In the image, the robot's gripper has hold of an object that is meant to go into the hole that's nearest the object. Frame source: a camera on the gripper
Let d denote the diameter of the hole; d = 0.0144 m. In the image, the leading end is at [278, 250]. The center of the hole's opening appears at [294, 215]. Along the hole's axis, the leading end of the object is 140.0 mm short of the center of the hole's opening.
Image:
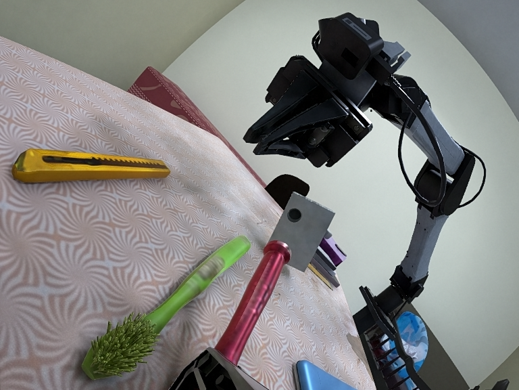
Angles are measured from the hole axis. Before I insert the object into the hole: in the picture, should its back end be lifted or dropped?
Lifted
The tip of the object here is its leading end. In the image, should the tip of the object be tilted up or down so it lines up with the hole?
down
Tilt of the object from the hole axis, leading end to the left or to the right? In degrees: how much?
10° right
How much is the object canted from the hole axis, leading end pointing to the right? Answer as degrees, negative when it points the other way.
10
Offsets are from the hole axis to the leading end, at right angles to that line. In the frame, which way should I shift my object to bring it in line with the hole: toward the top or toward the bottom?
top
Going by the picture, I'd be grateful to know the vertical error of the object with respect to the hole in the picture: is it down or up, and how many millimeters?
Down, 2.6 mm
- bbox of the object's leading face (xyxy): [265, 239, 292, 261]
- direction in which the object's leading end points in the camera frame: [0.34, -0.42, 0.84]
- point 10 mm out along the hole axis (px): [293, 216]
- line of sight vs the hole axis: 7°
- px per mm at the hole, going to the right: 1.0
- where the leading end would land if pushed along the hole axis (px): [293, 217]
